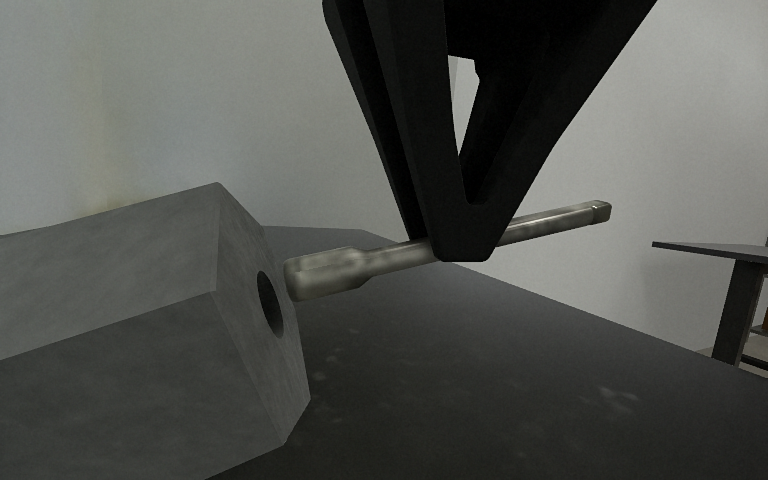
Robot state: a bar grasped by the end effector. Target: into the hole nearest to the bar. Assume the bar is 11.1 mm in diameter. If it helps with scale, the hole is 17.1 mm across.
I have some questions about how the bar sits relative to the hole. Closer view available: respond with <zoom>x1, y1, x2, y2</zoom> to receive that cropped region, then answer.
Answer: <zoom>180, 170, 440, 430</zoom>
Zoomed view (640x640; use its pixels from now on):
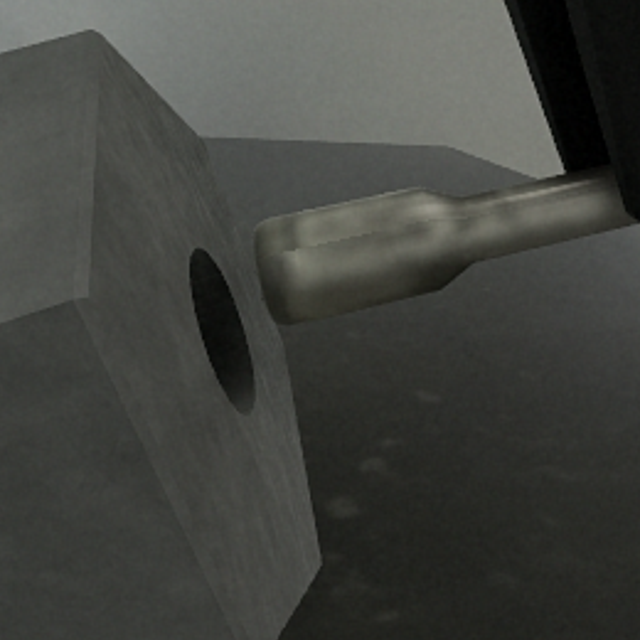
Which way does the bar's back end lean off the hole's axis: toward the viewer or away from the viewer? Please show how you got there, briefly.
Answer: If it were straight, the bar would be seen about 81° from end-on
It's seen about 82° from end-on
Its back end leans 82 - 81 = 1° away from the viewer, so its leading end points toward the viewer
So: away
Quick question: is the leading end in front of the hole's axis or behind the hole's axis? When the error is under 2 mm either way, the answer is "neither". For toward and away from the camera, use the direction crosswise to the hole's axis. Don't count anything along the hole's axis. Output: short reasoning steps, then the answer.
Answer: Leading end at (263, 275), hole at (224, 329)
Gap along the axis ≈ 5.0 mm
Pushed straight in, it lands at (213, 292)
Its miss has a component of 1.2 px away from the viewer
Scale that way ≈ 2.45 px/mm
Offset = 1.2 / 2.45 = 0.5 mm
So: neither
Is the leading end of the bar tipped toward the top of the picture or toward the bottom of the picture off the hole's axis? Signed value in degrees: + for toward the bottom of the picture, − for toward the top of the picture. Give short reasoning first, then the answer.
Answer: Leading end at (263, 275)
30 mm back along its center line: (545, 211)
If it were straight, that would be at (539, 182)
The difference has a component of 29.1 px toward the bottom of the picture
At about 9.24 px/mm, that's 29.1 / 9.24 = 3.1 mm
Its back end leans asin(3.1 / 30) = 6° that way, so its leading end points toward the top of the picture
So: -6
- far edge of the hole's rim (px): (241, 321)
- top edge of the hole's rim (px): (198, 246)
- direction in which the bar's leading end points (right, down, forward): [-0.96, 0.20, -0.20]
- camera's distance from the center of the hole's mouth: 7.9 cm
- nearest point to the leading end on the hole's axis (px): (274, 312)
